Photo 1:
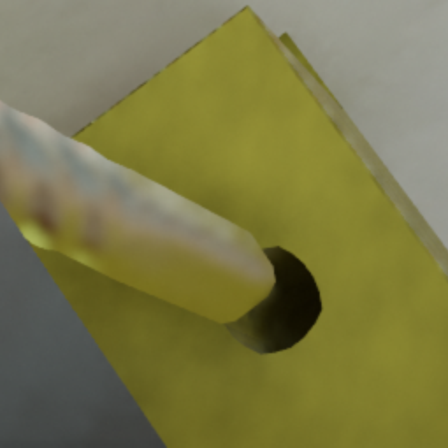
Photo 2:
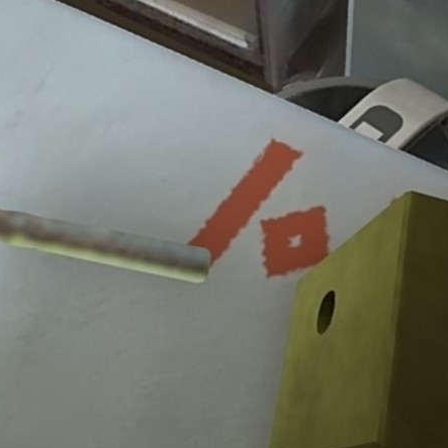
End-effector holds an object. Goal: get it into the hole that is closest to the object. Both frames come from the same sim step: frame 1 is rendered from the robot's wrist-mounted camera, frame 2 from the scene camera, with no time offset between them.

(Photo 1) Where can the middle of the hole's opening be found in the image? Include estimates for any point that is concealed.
(269, 299)
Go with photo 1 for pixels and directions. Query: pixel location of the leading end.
(234, 276)
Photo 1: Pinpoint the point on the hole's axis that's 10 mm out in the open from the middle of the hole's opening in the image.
(238, 281)
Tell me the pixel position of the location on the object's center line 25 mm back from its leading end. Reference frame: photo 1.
(89, 207)
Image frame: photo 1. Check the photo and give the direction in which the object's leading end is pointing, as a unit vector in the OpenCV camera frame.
[0.39, 0.35, 0.85]
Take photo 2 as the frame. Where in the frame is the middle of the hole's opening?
(325, 311)
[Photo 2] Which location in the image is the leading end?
(208, 266)
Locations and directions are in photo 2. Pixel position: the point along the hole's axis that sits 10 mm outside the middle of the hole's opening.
(265, 294)
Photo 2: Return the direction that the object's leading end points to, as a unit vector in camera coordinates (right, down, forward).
[0.97, 0.19, -0.12]
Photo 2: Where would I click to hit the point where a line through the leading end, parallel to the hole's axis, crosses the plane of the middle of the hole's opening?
(331, 302)
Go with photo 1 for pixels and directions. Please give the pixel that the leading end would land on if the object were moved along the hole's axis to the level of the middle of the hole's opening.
(298, 313)
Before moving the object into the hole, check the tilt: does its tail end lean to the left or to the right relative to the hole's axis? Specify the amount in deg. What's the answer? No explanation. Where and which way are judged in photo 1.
left, 5 deg
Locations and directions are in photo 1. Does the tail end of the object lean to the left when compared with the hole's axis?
yes
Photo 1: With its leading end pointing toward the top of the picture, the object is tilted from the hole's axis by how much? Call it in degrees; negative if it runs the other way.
-1
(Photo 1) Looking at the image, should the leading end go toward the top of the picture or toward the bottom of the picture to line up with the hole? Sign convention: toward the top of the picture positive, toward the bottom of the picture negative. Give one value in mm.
+1.1
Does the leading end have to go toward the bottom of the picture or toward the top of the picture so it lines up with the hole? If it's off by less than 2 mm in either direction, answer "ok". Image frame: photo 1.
ok
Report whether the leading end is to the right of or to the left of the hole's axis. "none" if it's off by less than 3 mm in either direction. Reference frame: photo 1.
none
